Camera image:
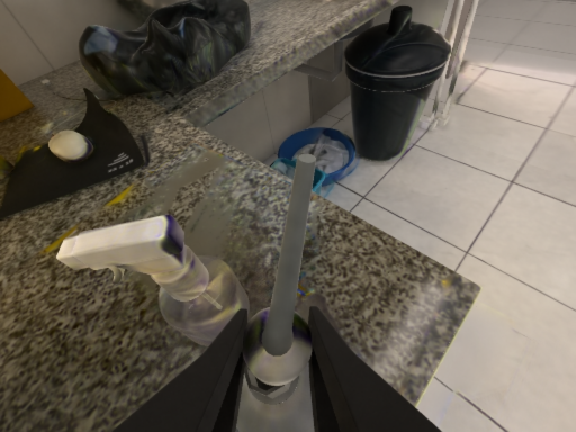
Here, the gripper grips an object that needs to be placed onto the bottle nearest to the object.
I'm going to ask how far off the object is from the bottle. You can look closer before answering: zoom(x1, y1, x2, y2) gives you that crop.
zoom(180, 242, 370, 432)
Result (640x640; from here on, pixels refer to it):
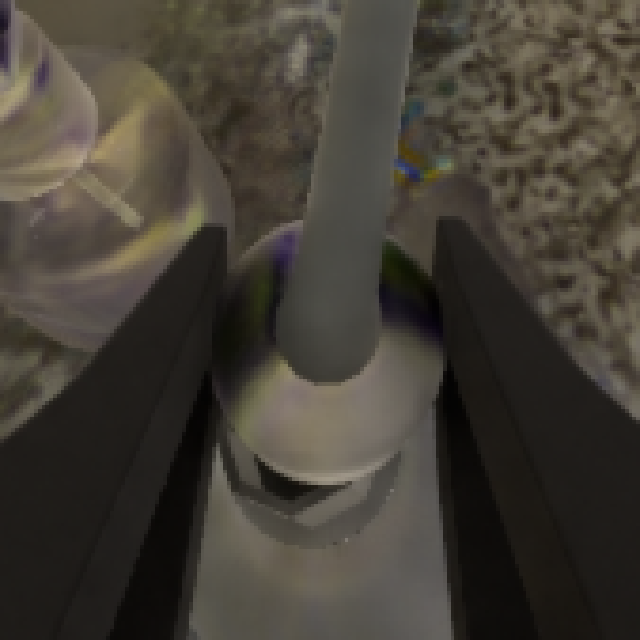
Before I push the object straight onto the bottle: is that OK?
Not yet. Tilt the object's rear end 9° to the left and 4° toward the top of the picture, pivoting on its leading end. Move the object 5 mm to the left and 5 mm toward the bottom of the picture. Then push it straight on.
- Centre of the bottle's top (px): (291, 418)
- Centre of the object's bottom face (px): (326, 363)
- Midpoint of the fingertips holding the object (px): (330, 263)
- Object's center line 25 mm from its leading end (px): (328, 324)
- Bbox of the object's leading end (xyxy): [223, 256, 430, 484]
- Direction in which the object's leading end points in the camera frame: [-0.04, 0.56, 0.83]
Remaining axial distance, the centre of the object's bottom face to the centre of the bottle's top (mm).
Unclear when looking along the axis: probably 0 to 11 mm. A side view would help.
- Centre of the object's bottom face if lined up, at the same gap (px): (284, 411)
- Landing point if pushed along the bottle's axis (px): (332, 371)
